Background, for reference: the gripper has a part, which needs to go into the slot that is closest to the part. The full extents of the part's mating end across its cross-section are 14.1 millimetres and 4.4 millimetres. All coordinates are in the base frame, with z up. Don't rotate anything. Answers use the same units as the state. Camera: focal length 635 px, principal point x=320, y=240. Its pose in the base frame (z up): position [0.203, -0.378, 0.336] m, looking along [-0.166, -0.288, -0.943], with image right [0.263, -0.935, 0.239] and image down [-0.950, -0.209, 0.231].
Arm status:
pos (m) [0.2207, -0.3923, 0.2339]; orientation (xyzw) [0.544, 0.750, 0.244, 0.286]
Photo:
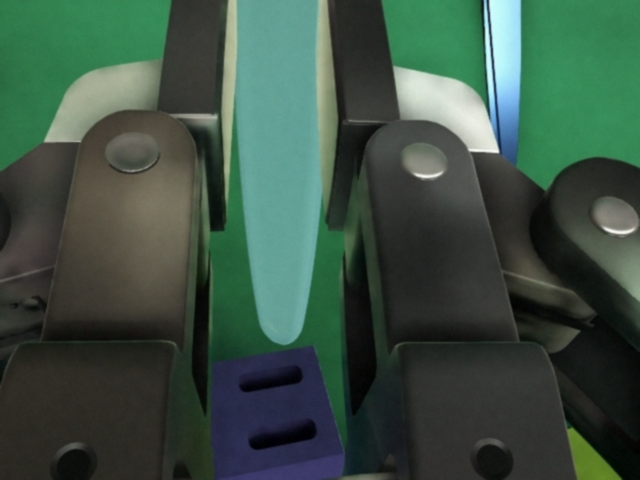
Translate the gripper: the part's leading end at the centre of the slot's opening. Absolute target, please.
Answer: [0.2091, -0.3943, 0.2270]
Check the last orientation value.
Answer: [0.544, 0.750, 0.244, 0.286]
